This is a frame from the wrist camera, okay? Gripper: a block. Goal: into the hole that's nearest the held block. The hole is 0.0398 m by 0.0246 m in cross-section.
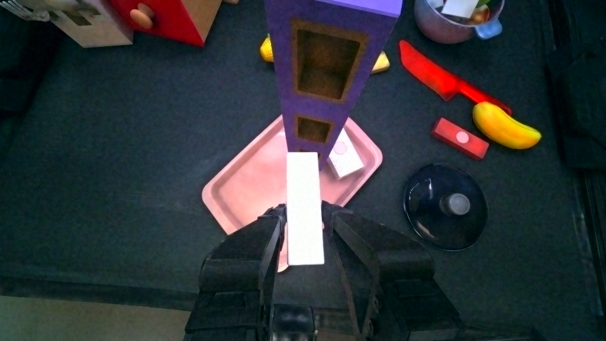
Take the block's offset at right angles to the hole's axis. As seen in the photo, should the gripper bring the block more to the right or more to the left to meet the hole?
It should bring it more to the right.
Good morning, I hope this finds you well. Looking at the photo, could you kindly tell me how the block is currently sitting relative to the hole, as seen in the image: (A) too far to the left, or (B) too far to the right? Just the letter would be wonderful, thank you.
A
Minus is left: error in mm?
-3.1 mm
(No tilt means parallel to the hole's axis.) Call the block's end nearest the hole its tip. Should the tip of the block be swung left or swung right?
It should be swung right.
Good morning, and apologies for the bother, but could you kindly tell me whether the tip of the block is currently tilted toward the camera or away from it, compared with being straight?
Away
